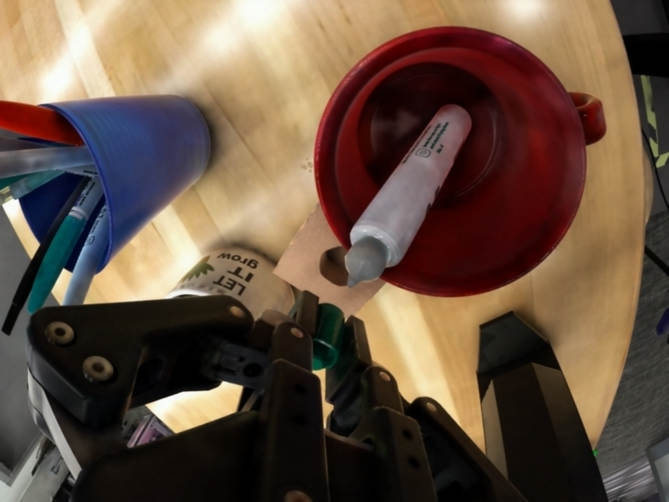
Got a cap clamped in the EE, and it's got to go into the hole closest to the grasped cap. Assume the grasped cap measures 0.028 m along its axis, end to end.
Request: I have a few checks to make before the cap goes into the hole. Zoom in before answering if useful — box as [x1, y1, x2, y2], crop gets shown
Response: [230, 190, 420, 380]
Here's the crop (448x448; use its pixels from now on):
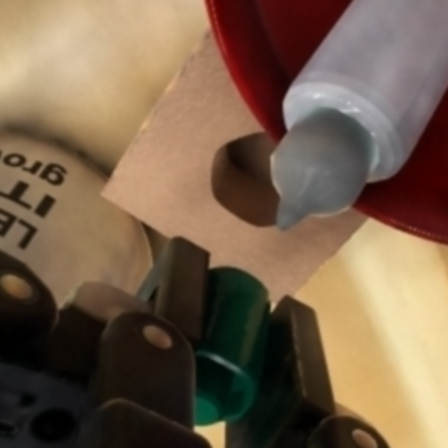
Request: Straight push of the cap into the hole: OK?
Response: Not yet. Move the cap 7.7 mm toward the camera. Then push it straight in.
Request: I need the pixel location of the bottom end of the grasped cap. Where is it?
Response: (230, 298)
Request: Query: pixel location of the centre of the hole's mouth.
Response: (263, 181)
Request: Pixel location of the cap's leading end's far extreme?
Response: (221, 327)
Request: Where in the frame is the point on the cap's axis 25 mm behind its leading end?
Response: (198, 399)
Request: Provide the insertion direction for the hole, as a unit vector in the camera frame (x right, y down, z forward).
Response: [0.17, -0.48, 0.86]
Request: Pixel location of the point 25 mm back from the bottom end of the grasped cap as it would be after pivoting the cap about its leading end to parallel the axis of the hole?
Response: (200, 398)
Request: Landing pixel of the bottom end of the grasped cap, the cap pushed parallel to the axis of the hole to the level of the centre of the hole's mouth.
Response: (255, 210)
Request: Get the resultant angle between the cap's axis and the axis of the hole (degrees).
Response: 1°
